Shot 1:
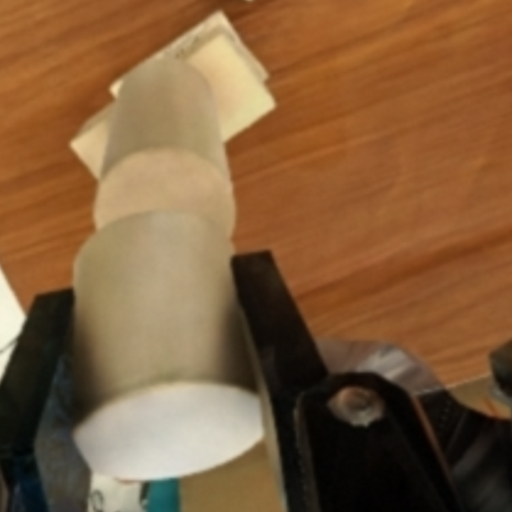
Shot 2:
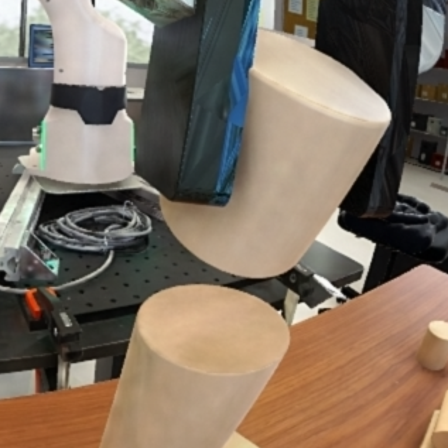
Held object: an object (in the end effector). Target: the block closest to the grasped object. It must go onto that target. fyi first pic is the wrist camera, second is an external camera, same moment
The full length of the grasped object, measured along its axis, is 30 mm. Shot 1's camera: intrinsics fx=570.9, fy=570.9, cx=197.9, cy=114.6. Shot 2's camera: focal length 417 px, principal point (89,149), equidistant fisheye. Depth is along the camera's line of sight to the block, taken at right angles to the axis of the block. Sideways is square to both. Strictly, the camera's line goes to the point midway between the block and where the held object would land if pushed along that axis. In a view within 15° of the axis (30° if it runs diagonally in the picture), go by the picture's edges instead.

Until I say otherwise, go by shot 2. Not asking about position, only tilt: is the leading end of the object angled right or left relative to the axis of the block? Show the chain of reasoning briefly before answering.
Leading end at (234,216)
30 mm back along its center line: (308,66)
If it were straight, that would be at (254,45)
The difference has a component of 52.6 px right
At about 6.25 px/mm, that's 52.6 / 6.25 = 8.4 mm
Its tail end leans asin(8.4 / 30) = 16° that way, so its leading end points left
Final answer: Left
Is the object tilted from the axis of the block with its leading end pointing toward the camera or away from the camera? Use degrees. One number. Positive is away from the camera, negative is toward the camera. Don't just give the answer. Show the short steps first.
If it were straight, the object would be seen about 71° from end-on
It's seen about 53° from end-on
Its tail end leans 71 - 53 = 18° toward the camera, so its leading end points away from the camera
Final answer: 18
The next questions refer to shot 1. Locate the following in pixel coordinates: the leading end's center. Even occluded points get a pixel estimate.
(155,263)
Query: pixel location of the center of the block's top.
(164,215)
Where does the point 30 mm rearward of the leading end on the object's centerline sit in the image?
(172,437)
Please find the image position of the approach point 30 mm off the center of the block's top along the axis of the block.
(151,289)
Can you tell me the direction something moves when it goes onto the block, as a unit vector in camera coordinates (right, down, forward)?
[0.01, -0.25, 0.97]
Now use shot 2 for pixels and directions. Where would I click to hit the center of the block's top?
(214,321)
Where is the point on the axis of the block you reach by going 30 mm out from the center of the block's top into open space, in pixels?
(242,175)
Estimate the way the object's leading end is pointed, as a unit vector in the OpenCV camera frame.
[-0.19, 0.79, 0.58]
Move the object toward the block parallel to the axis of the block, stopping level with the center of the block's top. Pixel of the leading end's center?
(213,319)
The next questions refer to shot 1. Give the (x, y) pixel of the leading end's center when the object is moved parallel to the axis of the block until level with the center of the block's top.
(164,212)
